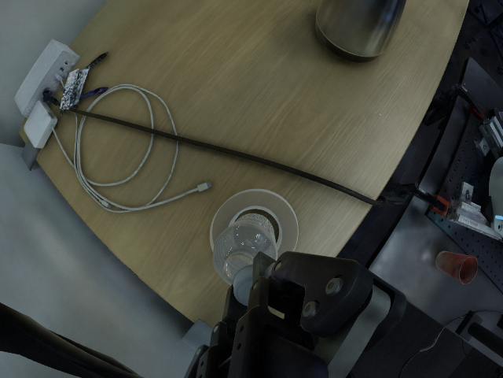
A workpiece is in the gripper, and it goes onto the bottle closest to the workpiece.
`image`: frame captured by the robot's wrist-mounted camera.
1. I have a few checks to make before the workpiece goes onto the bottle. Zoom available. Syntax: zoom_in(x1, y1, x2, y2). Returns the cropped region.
zoom_in(220, 240, 320, 340)
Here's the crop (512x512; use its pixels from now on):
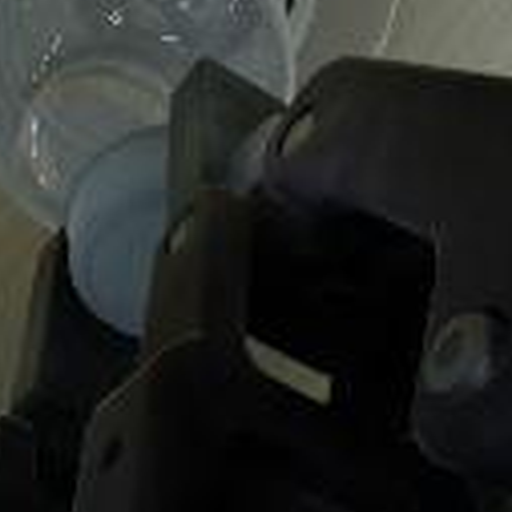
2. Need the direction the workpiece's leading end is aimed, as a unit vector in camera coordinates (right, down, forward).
[-0.03, -0.25, 0.97]
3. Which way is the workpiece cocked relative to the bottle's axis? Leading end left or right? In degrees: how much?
left, 9°
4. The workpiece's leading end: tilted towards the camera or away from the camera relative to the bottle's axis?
towards
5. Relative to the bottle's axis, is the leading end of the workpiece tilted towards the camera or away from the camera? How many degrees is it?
towards, 14°
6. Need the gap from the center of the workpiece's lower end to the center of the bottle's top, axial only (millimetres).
26.8 mm
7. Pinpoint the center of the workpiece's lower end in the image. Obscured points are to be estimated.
[174, 212]
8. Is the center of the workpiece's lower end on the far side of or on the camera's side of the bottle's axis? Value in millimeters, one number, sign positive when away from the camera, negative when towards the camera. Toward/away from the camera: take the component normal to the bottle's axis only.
-4.2
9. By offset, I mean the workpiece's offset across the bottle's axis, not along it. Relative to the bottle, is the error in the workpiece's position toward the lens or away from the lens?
Toward the lens
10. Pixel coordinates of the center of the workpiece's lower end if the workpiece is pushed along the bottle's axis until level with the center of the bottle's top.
[184, 152]
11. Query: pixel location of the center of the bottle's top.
[97, 156]
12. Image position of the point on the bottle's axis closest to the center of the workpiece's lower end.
[74, 216]
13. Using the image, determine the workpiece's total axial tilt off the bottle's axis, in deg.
17°
